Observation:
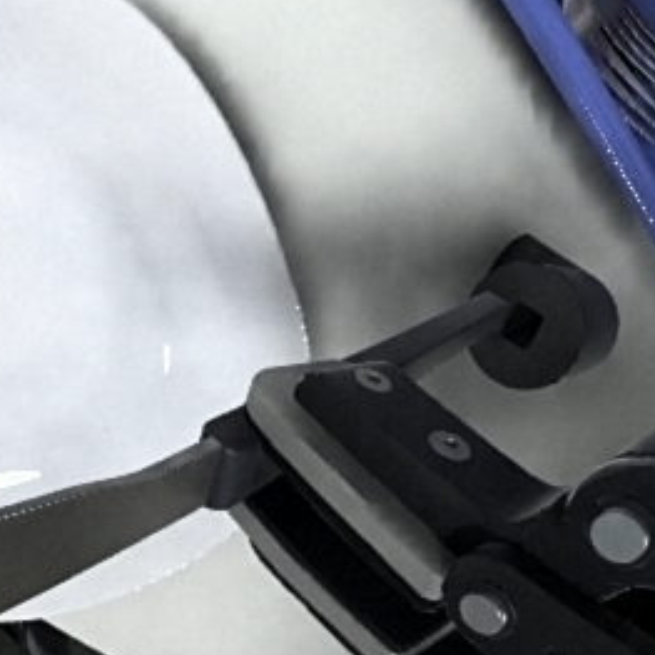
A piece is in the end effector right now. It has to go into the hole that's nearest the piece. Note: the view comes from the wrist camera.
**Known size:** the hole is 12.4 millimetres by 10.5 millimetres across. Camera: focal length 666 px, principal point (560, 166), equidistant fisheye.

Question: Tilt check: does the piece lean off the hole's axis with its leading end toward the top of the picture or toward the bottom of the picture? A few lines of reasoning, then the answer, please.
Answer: Leading end at (492, 309)
50 mm back along its center line: (415, 355)
If it were straight, that would be at (398, 309)
The difference has a component of 45.8 px toward the bottom of the picture
At about 4.74 px/mm, that's 45.8 / 4.74 = 9.7 mm
Its tail end leans asin(9.7 / 50) = 11° that way, so its leading end points toward the top of the picture
=> Up
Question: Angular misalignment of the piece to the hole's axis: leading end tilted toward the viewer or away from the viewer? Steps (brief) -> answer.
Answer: Leading end at (492, 309)
50 mm back along its center line: (415, 355)
If it were straight, that would be at (398, 309)
The difference has a component of 12.0 px toward the viewer
At about 4.08 px/mm, that's 12.0 / 4.08 = 2.9 mm
Its tail end leans asin(2.9 / 50) = 3° that way, so its leading end points away from the viewer
=> Away
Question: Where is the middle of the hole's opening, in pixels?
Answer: (522, 326)
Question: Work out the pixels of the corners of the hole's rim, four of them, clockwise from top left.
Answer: (517, 299), (545, 317), (526, 352), (498, 334)
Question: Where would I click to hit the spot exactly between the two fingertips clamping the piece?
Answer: (284, 427)
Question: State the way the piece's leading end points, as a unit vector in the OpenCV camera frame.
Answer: [0.23, 0.01, 0.97]
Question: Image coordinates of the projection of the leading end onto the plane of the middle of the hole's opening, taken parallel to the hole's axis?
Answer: (516, 309)
